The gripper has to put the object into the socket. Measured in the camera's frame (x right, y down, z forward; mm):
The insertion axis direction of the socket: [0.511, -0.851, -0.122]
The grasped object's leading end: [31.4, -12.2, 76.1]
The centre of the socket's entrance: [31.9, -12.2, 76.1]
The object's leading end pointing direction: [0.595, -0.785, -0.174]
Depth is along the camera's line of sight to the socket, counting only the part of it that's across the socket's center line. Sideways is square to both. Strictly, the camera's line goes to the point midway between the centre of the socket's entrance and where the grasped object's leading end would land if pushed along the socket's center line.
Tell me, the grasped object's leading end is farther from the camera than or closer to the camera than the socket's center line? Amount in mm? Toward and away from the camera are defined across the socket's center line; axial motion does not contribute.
0.1 mm closer
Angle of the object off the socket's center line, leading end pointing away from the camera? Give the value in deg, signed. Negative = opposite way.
-1
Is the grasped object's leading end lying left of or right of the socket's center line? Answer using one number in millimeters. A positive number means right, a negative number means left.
-0.4
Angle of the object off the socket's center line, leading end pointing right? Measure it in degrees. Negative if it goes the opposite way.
7
